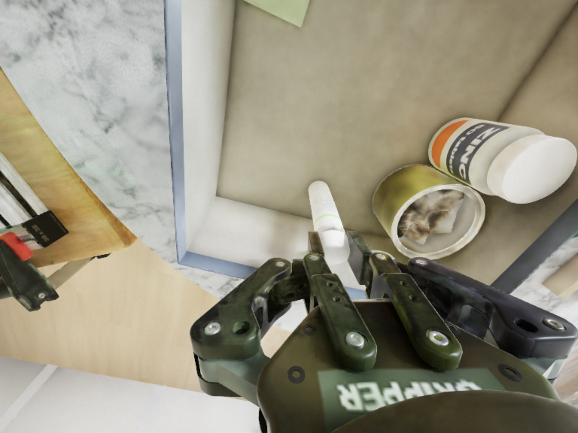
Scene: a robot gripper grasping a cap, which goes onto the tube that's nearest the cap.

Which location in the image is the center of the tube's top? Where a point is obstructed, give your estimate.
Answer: (330, 235)

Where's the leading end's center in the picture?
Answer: (331, 240)

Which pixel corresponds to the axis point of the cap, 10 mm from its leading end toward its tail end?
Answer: (332, 251)

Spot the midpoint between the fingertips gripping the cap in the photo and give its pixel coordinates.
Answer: (331, 243)

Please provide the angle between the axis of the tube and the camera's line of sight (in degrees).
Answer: 35°

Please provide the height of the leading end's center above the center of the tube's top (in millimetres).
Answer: 10.6 mm

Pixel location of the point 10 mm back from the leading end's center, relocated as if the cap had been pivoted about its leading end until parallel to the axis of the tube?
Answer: (333, 248)

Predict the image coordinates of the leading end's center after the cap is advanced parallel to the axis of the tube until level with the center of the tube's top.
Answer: (329, 233)

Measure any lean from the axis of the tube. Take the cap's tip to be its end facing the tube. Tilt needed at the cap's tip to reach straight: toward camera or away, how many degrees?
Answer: Away, 14°

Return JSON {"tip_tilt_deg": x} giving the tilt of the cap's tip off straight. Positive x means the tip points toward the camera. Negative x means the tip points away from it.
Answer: {"tip_tilt_deg": 14}

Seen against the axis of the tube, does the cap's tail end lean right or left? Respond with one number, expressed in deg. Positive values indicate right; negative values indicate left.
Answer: -5

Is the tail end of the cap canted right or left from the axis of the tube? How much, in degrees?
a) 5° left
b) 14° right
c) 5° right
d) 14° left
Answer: a

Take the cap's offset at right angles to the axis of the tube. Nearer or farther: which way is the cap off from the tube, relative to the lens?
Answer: Nearer

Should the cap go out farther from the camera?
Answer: Yes
